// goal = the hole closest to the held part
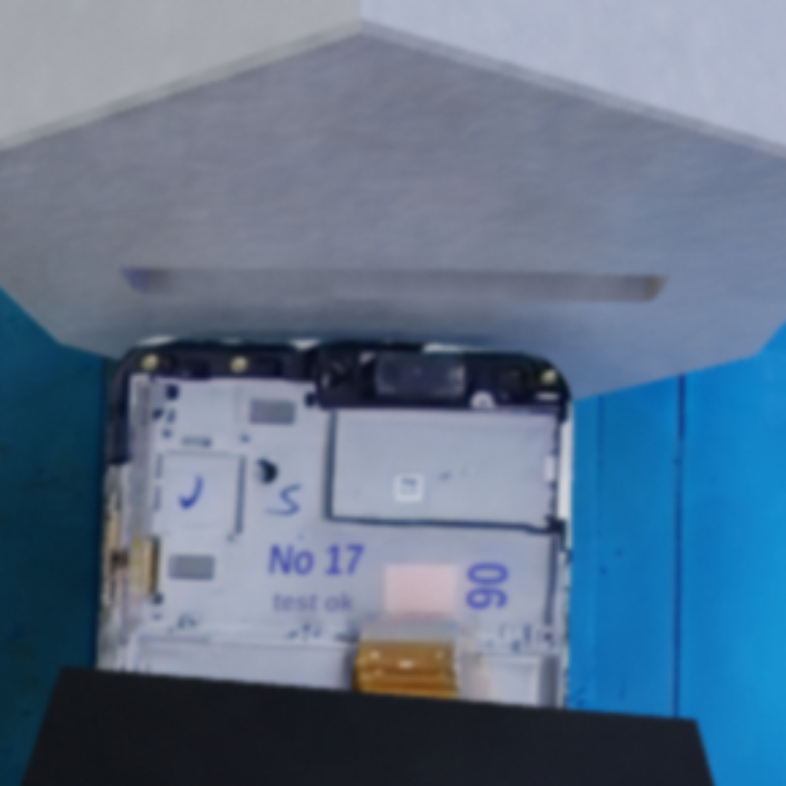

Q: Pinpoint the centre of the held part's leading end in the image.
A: (342, 343)
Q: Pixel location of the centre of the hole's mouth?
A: (389, 284)
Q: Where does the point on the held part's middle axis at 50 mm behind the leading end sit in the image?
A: (329, 650)
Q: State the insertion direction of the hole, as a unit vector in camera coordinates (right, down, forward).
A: [0.05, -1.00, 0.06]
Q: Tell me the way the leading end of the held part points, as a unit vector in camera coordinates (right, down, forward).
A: [0.04, -1.00, 0.05]
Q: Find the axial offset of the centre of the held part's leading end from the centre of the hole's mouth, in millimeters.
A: 4 mm
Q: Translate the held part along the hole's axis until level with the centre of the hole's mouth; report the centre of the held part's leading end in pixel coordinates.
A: (344, 320)
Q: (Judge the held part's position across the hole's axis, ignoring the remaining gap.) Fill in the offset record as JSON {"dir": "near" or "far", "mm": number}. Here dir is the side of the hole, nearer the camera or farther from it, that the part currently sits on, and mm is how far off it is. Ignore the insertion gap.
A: {"dir": "far", "mm": 18}
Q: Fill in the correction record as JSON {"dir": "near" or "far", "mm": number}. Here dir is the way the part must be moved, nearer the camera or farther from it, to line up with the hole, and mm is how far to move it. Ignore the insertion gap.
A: {"dir": "near", "mm": 18}
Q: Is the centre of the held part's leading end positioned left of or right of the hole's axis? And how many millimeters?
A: left, 7 mm
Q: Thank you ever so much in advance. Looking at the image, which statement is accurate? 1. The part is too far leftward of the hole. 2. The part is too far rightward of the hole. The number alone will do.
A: 1
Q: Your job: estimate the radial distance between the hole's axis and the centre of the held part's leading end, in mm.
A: 20 mm
